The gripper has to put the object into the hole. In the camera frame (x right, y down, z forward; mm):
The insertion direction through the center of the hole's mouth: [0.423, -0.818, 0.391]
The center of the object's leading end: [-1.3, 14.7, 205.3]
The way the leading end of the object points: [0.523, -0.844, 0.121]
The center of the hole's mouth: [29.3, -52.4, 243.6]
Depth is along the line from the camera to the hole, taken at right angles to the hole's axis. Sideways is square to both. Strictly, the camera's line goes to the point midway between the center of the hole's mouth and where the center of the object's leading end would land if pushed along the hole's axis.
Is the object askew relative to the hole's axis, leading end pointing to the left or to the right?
right
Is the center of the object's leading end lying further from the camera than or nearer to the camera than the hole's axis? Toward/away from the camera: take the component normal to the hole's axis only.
nearer
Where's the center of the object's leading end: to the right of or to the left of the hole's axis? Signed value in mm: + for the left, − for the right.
-3.8
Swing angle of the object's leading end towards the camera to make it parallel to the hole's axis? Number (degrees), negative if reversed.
-15.9
